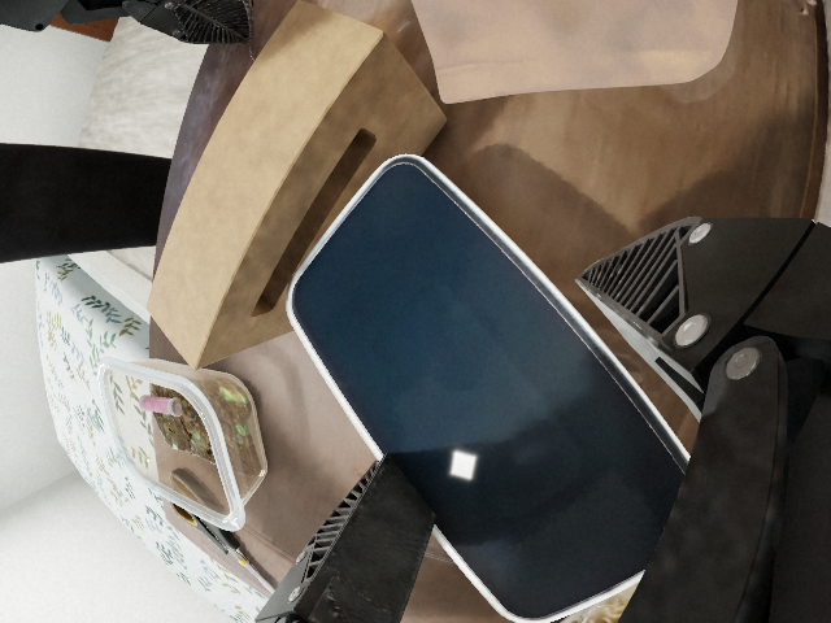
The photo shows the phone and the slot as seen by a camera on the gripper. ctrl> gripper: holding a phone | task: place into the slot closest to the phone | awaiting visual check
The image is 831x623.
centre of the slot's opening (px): (308, 229)
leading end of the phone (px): (339, 225)
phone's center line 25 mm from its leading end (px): (374, 271)
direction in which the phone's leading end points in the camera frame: [-0.58, -0.74, 0.34]
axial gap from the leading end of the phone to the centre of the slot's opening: 6 mm
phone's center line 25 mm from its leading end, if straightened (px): (389, 265)
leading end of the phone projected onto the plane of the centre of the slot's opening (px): (328, 216)
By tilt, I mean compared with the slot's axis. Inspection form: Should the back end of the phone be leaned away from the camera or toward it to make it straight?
The back end should be leaned 14° away from the camera.
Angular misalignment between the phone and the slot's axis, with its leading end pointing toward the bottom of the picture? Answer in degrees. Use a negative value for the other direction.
-11
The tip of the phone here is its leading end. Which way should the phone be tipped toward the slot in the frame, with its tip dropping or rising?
dropping
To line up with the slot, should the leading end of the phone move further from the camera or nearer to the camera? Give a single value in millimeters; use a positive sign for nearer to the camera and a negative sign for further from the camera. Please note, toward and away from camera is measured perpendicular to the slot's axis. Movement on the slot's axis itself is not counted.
6
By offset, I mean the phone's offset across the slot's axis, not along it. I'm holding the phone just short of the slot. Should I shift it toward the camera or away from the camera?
I should shift it toward the camera.
